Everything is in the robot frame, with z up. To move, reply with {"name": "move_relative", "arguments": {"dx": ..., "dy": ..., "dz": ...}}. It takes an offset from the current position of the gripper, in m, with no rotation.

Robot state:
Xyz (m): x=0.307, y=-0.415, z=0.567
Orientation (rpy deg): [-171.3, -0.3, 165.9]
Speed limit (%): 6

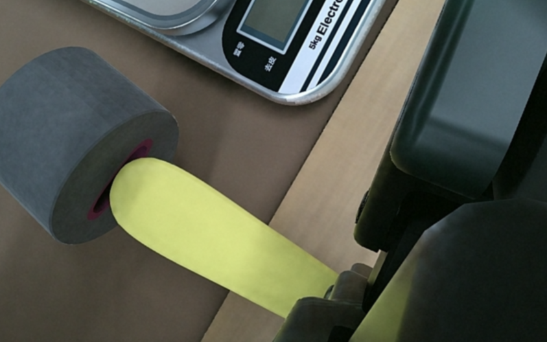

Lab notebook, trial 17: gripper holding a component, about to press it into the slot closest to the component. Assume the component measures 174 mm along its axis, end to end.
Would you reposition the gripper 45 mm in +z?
{"name": "move_relative", "arguments": {"dx": 0.000, "dy": 0.000, "dz": 0.045}}
